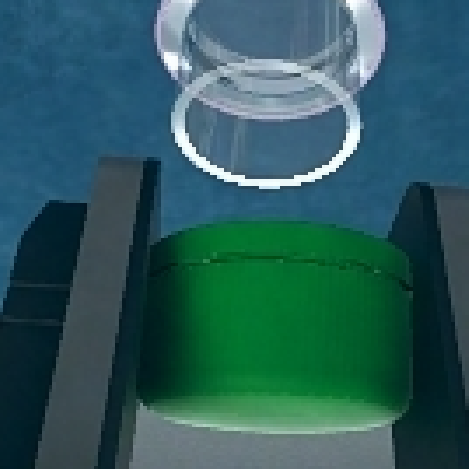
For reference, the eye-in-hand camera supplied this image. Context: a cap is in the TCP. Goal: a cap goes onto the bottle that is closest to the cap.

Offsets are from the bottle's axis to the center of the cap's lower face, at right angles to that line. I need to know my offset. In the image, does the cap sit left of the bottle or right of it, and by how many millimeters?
Right of it, 2.1 mm

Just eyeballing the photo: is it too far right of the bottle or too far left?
It's too far right.

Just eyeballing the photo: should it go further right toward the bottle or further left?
It should go further left.

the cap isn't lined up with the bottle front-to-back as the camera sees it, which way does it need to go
forward, toward the camera

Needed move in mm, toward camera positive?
1.5 mm

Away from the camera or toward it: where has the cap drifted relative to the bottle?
Away from it

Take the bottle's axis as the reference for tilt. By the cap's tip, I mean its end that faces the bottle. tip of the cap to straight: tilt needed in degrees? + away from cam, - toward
+15.0°
